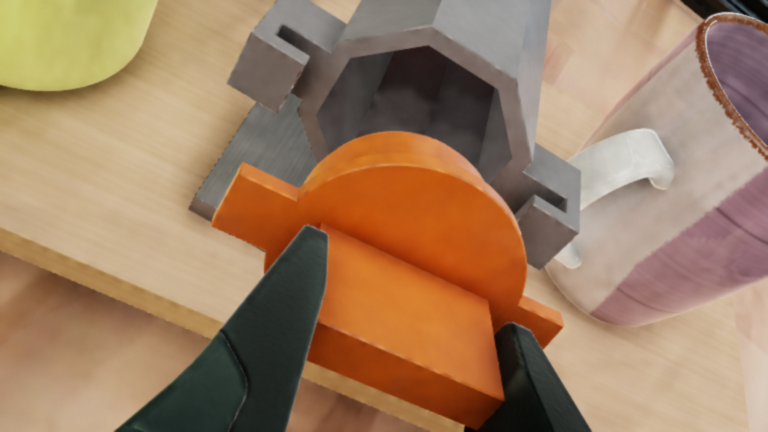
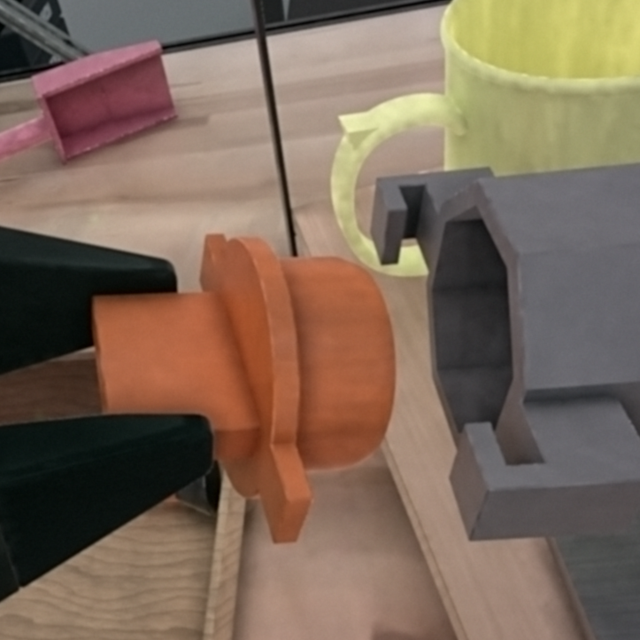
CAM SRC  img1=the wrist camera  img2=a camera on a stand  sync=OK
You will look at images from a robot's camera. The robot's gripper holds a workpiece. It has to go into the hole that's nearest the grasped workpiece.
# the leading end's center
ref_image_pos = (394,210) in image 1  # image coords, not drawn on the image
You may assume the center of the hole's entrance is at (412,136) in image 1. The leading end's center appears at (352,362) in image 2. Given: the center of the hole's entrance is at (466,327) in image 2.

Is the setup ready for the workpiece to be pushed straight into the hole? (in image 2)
Not yet. Swing the workpiece's back end 13° away from the camera, pivoting on its leading end. Move the workpiece 4.6 mm up in the image and 1.3 mm towards the camera. Then slide it straight in.
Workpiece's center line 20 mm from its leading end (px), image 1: (395,271)
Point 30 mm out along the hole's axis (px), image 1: (383,221)
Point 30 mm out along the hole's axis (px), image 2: (297,341)
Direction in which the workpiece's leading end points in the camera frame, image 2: [0.99, -0.06, 0.14]
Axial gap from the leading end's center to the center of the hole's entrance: 20.3 mm
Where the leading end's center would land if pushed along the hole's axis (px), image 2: (466,353)
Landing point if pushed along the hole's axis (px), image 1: (412,155)
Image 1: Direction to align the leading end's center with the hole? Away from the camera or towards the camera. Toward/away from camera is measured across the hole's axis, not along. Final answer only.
Towards
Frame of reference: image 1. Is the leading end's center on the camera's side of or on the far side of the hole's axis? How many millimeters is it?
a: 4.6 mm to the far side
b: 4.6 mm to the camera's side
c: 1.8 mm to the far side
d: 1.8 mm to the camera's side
a
